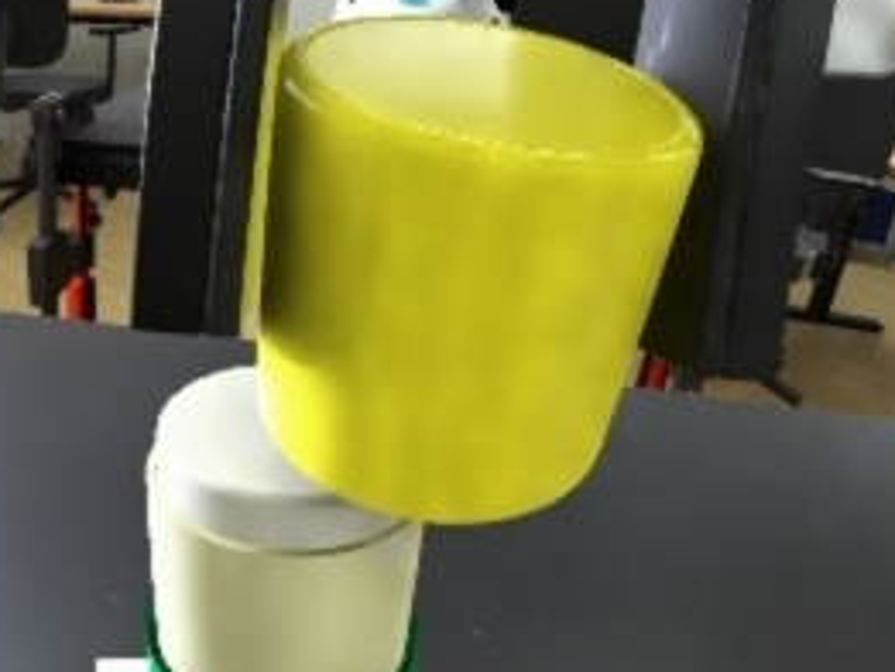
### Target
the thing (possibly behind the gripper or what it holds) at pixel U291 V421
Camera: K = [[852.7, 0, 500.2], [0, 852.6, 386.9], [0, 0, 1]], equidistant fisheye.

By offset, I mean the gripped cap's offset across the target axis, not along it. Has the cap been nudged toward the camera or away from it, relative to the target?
Toward it
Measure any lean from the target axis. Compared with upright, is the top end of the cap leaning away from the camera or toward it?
toward
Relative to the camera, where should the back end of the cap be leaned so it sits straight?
Away from the camera
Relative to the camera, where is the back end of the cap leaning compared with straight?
Toward the camera
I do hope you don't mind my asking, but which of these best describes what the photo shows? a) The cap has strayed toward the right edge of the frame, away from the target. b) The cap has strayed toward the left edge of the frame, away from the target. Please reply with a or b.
a
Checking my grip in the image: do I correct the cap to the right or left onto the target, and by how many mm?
Left, 12.3 mm
